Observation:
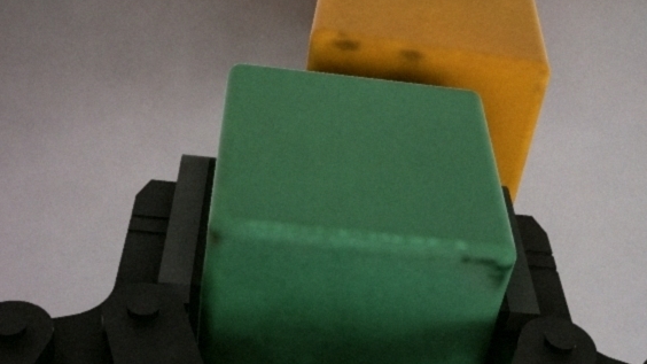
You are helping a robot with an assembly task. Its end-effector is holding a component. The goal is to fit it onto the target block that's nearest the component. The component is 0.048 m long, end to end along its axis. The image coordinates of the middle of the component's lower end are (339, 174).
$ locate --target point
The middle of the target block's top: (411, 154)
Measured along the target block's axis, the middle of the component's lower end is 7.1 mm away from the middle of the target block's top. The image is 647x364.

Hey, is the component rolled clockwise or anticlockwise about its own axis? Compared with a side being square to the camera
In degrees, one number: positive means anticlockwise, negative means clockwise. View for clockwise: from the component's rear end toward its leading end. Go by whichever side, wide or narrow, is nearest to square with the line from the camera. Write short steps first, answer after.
Across its leading end, its midline runs from (221, 161) to (454, 186)
Square to the camera, that would run from (221, 177) to (457, 170)
So it's rolled about 10° clockwise
Answer: -10
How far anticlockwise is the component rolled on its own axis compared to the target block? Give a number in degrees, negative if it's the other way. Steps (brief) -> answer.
Across its leading end, its midline runs from (221, 161) to (454, 186)
Matched to the target block, that would run from (221, 162) to (454, 185)
So it's rolled about 1° clockwise
Answer: -1
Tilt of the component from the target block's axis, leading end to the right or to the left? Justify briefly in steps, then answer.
Leading end at (339, 174)
30 mm back along its center line: (342, 276)
If it were straight, that would be at (328, 266)
The difference has a component of 14.7 px to the right
At about 5.7 px/mm, that's 14.7 / 5.7 = 2.6 mm
Its rear end leans asin(2.6 / 30) = 5° that way, so its leading end points to the left
Answer: left
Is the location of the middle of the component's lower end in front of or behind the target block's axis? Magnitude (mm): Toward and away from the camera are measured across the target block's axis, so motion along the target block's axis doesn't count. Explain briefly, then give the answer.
Leading end at (339, 174), target block at (411, 154)
Gap along the axis ≈ 7.1 mm
Pushed straight on, it lands at (341, 155)
Its miss has a component of 5.2 px away from the viewer
Scale that way ≈ 4.18 px/mm
Offset = 5.2 / 4.18 = 1.2 mm
Answer: 1.2 mm behind
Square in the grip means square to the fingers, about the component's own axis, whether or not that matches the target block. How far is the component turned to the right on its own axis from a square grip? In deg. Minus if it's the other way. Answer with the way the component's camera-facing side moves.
1
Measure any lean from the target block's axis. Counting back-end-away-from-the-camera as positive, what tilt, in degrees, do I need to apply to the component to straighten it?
-4 degrees
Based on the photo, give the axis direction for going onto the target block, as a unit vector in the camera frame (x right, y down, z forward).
[0.05, -0.57, 0.82]
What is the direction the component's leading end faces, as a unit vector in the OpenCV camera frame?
[-0.03, -0.62, 0.78]
